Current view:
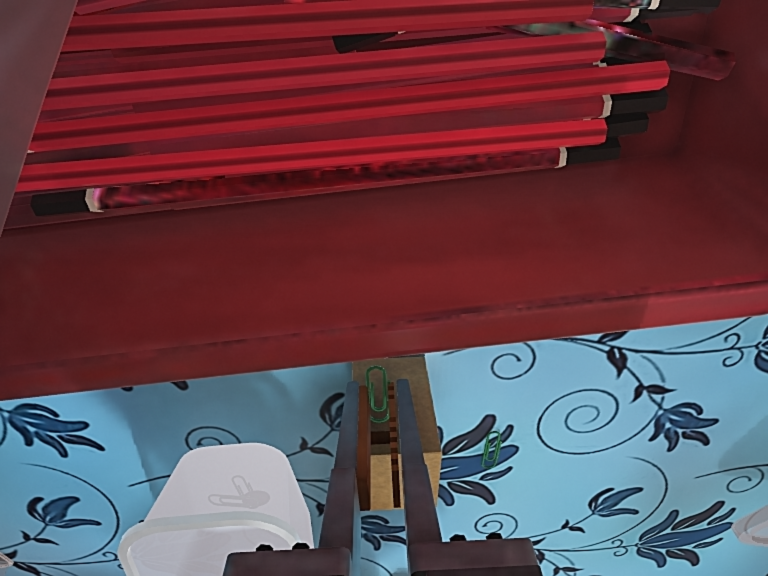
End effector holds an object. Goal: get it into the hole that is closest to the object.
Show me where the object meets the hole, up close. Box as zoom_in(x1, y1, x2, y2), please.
zoom_in(300, 350, 430, 480)
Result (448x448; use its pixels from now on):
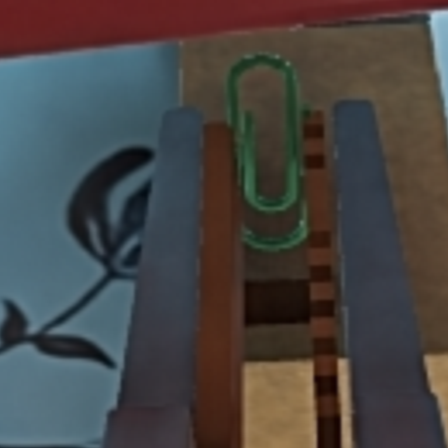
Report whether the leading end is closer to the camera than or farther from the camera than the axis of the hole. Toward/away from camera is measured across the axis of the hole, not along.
farther
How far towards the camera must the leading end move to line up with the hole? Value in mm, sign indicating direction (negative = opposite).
+1.9
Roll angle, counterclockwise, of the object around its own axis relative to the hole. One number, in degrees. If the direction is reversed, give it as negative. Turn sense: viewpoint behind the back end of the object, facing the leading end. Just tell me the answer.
-3
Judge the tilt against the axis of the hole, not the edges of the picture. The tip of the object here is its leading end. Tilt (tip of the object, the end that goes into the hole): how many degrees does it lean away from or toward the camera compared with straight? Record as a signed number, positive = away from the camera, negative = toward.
4°
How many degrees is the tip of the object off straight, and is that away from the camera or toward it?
4°, away from the camera
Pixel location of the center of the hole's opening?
[277, 301]
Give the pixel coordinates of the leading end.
[272, 248]
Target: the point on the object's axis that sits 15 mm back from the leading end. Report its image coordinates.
[270, 154]
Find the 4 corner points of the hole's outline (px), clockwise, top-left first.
[216, 283], [335, 277], [339, 321], [217, 327]
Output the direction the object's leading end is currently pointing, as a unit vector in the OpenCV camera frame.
[0.01, 0.78, 0.62]
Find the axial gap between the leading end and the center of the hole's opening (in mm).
6.3
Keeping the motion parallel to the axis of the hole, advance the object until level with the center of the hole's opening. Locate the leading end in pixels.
[273, 287]
